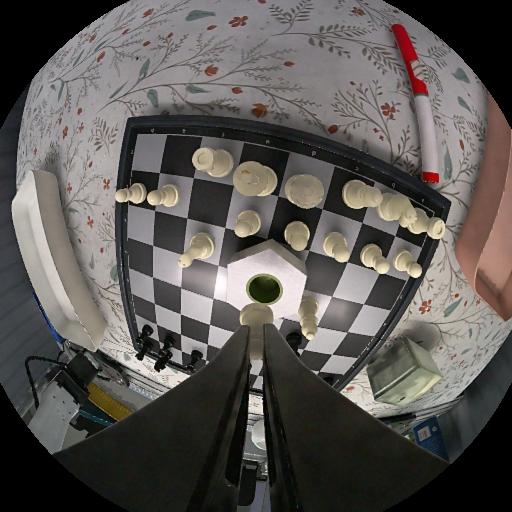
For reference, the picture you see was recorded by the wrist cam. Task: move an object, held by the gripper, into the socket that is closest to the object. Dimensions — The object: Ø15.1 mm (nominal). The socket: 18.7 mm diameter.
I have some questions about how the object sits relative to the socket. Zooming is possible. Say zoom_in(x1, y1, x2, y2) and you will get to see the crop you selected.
zoom_in(170, 240, 310, 380)
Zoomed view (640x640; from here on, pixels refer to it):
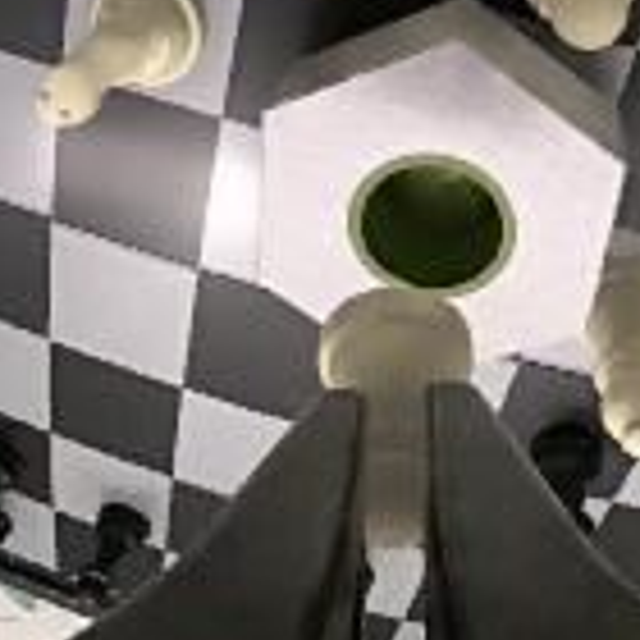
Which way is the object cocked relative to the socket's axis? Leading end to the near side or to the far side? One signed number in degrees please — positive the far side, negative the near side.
-5
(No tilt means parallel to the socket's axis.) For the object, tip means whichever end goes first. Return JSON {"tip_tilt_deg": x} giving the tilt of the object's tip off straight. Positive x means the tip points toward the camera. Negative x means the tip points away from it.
{"tip_tilt_deg": 5}
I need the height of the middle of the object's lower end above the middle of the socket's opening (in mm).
29.0
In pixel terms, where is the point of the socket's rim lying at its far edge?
(418,287)
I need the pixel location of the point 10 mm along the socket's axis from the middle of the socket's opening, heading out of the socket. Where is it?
(421,272)
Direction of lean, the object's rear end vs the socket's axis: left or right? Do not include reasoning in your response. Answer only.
right
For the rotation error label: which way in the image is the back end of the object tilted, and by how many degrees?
Right, 9°
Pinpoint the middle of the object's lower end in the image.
(396,341)
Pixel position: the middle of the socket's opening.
(431,229)
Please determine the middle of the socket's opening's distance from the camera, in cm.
11.7 cm
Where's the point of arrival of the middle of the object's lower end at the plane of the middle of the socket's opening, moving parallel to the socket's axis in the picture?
(429,201)
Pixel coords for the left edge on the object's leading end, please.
(320,331)
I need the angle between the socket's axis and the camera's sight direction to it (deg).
32
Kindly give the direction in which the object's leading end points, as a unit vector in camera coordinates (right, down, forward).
[0.01, -0.46, 0.89]
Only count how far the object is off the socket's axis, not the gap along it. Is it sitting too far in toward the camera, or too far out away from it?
Too far in toward the camera
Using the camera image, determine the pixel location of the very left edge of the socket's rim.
(360,213)
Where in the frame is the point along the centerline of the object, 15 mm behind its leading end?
(395,458)
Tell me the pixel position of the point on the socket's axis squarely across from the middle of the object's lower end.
(399,373)
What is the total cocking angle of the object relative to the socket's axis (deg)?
10
